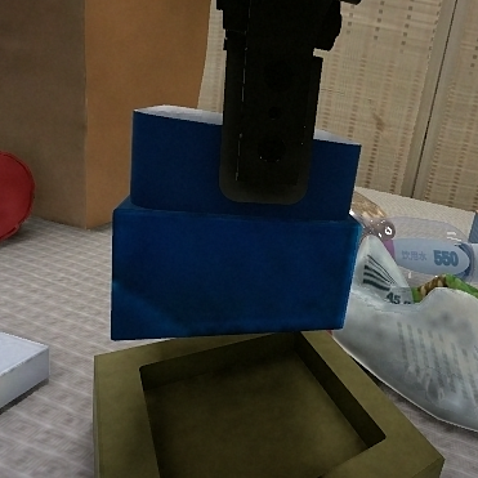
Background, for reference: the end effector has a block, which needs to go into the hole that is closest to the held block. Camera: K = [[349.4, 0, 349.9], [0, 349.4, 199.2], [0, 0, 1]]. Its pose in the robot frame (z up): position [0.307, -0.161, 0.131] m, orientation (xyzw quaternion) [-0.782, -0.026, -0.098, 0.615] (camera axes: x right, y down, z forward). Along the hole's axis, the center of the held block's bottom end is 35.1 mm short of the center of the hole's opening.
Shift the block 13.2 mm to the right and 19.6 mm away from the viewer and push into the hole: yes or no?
No. That move goes the wrong way. Turn the block 18° anticlockwise, as seen from its top. Shift the block 13.2 mm to the right and 19.6 mm toward the viewer. Then slide it straight in.
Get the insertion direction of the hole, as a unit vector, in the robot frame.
[0.00, 0.00, -1.00]
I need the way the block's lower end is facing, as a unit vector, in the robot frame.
[0.01, 0.00, -1.00]
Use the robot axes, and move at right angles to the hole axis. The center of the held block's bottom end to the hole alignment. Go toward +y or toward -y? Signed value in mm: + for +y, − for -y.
-17.9
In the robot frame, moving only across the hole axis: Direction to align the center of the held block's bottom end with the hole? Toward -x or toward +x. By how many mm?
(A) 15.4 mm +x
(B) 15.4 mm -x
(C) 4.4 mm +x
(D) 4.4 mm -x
A
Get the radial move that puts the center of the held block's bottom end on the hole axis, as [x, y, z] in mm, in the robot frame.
[15.4, -17.9, 0.0]
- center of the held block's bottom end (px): (237,280)
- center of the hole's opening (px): (258,400)
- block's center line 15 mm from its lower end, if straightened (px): (241,243)
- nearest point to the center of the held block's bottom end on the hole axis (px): (271,312)
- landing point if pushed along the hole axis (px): (227,361)
